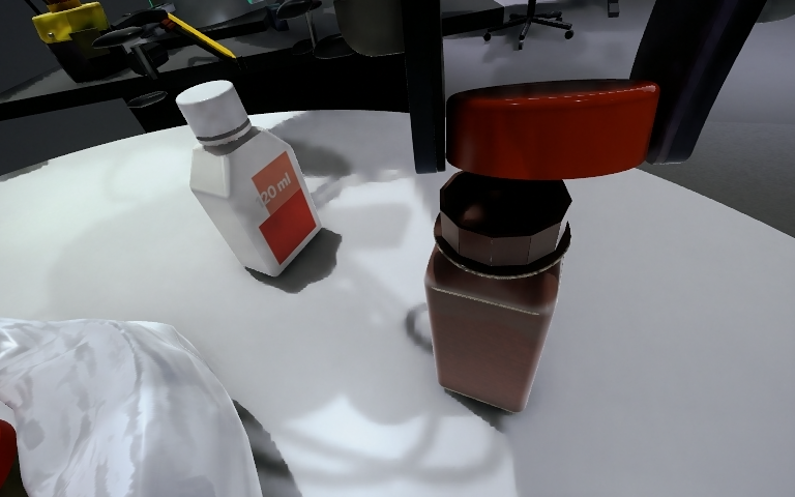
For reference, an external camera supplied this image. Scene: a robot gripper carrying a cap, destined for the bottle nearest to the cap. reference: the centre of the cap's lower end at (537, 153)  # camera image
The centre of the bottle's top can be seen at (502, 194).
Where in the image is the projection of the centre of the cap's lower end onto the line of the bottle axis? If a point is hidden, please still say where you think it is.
(506, 138)
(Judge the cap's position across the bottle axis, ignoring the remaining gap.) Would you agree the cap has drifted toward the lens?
Yes
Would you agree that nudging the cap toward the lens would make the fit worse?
Yes
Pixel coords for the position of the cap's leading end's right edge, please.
(643, 151)
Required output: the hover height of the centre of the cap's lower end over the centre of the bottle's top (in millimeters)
18.0 mm
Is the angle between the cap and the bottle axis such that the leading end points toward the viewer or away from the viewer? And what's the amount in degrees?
Toward, 18 degrees
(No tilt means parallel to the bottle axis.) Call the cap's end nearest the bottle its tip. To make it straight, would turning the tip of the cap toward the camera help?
No
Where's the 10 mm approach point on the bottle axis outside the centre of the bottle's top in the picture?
(504, 165)
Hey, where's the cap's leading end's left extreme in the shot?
(447, 155)
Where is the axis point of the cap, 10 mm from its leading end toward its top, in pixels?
(541, 109)
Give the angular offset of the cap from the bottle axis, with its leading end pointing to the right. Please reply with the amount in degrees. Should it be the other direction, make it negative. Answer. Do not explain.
3
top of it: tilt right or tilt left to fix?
right
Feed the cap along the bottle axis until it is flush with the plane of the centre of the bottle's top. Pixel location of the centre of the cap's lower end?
(528, 211)
